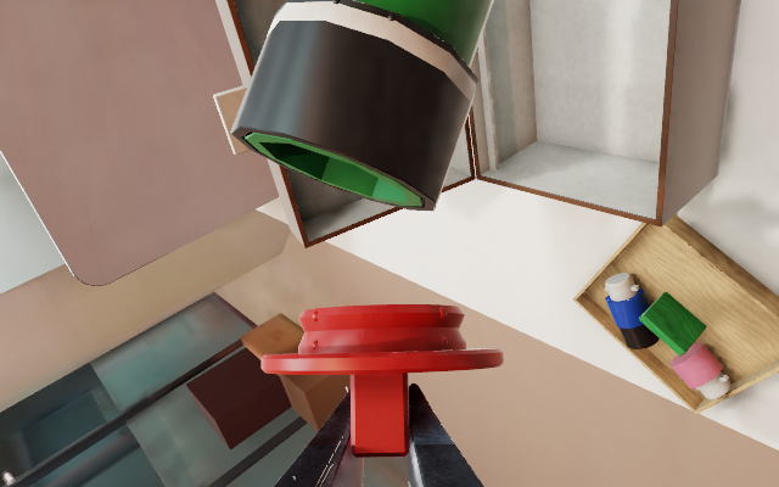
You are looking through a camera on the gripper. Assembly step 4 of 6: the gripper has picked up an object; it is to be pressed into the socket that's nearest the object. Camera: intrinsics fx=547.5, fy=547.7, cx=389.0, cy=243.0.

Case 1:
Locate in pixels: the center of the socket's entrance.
(335, 173)
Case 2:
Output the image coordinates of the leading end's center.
(381, 310)
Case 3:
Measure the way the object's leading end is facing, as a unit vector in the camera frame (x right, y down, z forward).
[-0.03, -0.98, 0.18]
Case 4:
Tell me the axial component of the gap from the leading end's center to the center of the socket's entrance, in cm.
3.15 cm
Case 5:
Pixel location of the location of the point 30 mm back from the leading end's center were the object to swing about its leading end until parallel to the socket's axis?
(340, 426)
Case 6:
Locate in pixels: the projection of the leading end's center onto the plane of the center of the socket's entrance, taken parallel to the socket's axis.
(423, 192)
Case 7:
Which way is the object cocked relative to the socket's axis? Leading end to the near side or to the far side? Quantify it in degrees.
Far side, 9°
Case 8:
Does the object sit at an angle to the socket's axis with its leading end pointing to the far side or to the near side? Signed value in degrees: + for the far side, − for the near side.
9
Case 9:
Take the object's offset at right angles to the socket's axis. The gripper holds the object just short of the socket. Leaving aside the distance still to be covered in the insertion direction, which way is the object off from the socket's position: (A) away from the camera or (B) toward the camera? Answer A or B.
B
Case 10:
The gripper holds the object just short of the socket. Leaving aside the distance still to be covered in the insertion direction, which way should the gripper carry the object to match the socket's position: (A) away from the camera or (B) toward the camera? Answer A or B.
A
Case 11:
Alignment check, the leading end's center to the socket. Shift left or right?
Left
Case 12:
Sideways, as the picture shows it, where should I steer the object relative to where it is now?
Further left
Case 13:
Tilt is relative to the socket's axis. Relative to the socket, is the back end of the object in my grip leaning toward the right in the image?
Yes
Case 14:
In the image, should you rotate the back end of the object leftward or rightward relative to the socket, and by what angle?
Leftward, 20°
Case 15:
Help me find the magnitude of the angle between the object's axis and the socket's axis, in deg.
22°
